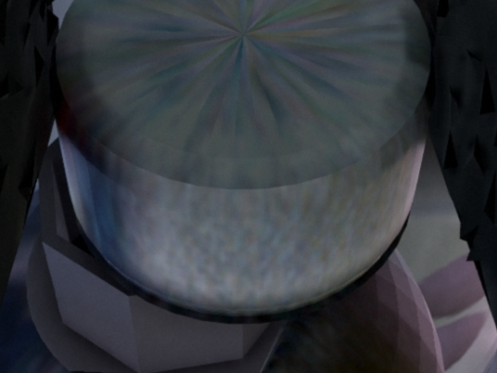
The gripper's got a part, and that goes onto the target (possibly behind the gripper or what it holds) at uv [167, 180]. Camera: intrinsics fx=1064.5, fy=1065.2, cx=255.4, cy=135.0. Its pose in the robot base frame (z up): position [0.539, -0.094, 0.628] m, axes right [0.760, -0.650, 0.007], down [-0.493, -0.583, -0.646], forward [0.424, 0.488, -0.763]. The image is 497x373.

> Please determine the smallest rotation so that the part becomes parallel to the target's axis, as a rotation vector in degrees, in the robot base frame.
[0, 0, 0]
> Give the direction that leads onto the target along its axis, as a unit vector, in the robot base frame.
[0.00, 0.00, -1.00]
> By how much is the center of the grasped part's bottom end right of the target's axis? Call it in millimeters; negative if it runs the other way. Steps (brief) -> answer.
Leading end at x=242, y=175, target at x=167, y=180
Gap along the axis ≈ 2.8 mm
Pushed straight on, it lands at x=242, y=193
Its miss has a component of 73.8 px right
Scale that way ≈ 10.38 px/mm
Offset = 73.8 / 10.38 = 7.1 mm
Answer: 7.1
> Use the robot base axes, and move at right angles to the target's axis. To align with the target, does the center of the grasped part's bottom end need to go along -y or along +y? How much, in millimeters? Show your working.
Move right ≈ -7.1 mm, along [0.80, -0.60, 0.00]
Move farther from the camera ≈ 2.1 mm, along [0.60, 0.80, 0.00]
y: -7.1 × -0.6 + 2.1 × 0.8 = 5.9 mm
Answer: +y, 5.9 mm
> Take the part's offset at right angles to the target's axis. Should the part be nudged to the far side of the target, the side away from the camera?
Yes
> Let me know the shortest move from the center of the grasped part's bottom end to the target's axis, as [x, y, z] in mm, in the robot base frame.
[-4.5, 5.9, 0.0]
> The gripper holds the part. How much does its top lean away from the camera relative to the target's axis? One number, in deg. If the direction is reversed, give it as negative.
0
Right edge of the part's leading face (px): x=411, y=166
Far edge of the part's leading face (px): x=233, y=54
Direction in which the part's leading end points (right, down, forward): [0.00, 0.65, 0.76]
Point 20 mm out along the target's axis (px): x=154, y=31
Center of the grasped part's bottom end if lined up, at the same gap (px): x=166, y=161
